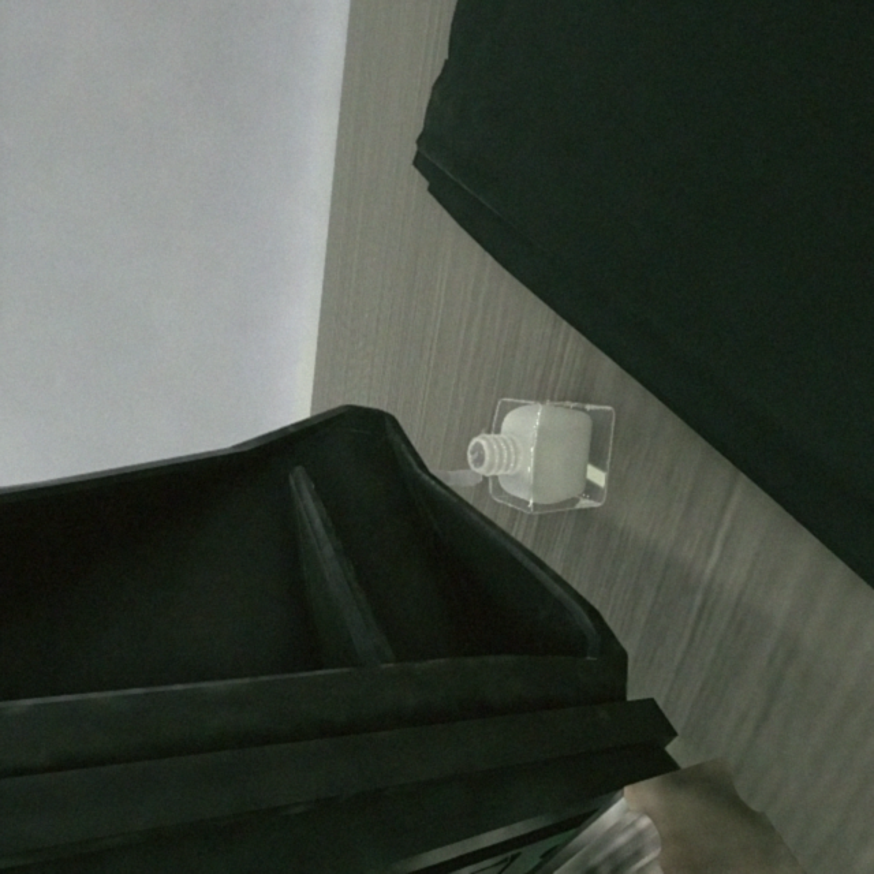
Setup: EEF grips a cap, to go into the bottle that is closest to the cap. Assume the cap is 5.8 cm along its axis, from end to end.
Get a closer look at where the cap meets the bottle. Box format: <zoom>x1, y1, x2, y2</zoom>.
<zoom>370, 420, 510, 560</zoom>
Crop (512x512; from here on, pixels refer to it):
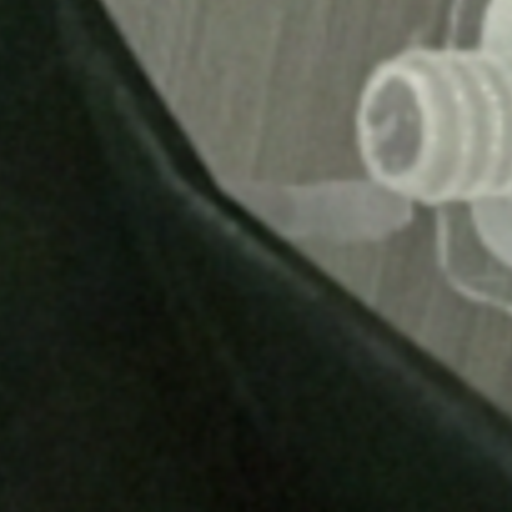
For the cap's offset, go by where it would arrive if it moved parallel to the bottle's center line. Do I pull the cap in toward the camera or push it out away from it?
Push it out away from the camera, 2 mm.
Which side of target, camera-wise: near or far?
Near.
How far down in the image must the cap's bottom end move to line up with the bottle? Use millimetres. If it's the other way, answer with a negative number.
-6
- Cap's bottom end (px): [403, 208]
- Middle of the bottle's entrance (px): [393, 126]
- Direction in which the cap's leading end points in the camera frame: [0.82, 0.03, 0.57]
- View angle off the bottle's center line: 55.2°
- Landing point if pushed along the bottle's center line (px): [411, 207]
